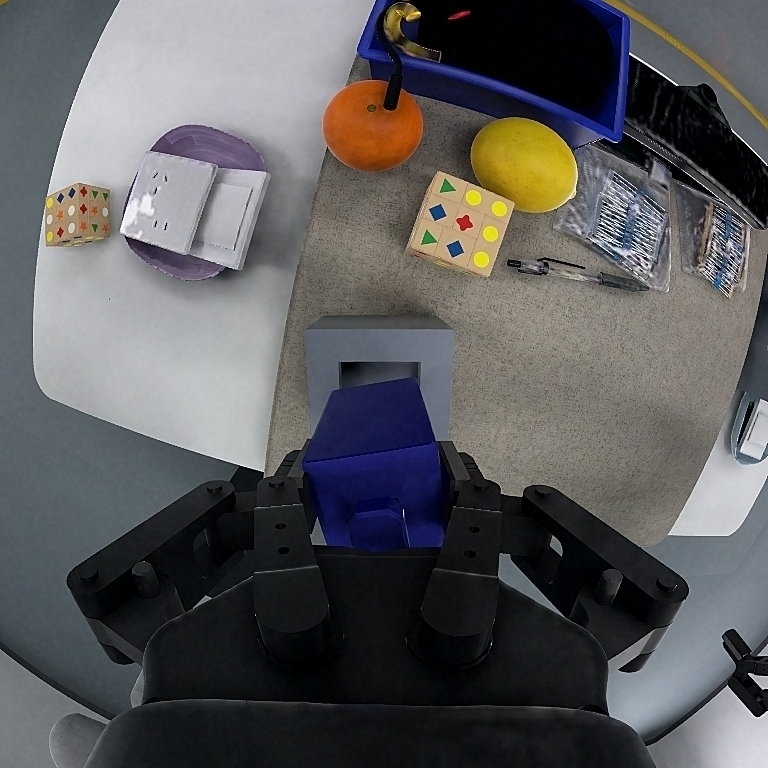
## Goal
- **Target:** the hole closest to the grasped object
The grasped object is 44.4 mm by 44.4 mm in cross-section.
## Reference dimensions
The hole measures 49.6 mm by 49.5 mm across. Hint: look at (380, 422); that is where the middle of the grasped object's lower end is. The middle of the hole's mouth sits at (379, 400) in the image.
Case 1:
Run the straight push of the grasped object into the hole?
No. Turn the grasped object 10° clockwise, as seen from its back end. Then guide it straight in.
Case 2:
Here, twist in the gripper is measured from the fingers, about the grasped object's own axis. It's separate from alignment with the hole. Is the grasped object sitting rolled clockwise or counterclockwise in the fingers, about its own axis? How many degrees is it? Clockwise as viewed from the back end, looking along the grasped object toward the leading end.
11° counterclockwise
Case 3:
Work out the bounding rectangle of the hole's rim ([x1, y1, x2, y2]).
[338, 361, 421, 437]
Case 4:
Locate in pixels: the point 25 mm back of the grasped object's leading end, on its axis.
(380, 443)
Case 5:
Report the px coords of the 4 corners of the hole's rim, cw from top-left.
(338, 361), (421, 361), (418, 437), (340, 437)
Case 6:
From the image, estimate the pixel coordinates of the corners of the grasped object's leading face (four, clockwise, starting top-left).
(330, 390), (416, 375), (428, 453), (348, 465)
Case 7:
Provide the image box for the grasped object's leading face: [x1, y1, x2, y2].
[330, 375, 428, 465]
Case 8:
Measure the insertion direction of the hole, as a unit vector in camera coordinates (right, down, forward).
[-0.01, -0.29, 0.96]
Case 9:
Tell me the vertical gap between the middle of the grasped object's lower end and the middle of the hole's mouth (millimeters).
34.6
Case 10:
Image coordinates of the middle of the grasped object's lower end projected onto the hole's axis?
(379, 422)
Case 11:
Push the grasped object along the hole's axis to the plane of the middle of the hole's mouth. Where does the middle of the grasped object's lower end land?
(380, 401)
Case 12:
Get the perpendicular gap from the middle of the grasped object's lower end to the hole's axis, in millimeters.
0.8
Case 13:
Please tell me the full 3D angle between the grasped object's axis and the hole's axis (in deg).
0
